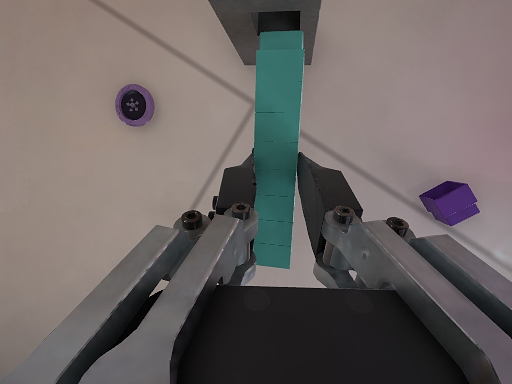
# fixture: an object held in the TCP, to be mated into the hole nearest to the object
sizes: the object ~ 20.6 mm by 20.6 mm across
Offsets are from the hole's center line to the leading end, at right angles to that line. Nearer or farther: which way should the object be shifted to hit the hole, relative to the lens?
Farther

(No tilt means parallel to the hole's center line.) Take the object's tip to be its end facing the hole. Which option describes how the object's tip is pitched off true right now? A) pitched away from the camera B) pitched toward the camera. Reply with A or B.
B

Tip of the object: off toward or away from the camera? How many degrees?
Toward, 5°

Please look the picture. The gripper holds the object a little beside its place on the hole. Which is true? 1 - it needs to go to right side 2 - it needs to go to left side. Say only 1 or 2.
2

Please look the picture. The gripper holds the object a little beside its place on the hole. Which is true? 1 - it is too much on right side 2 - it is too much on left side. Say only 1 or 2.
1

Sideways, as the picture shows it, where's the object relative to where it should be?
Too far right
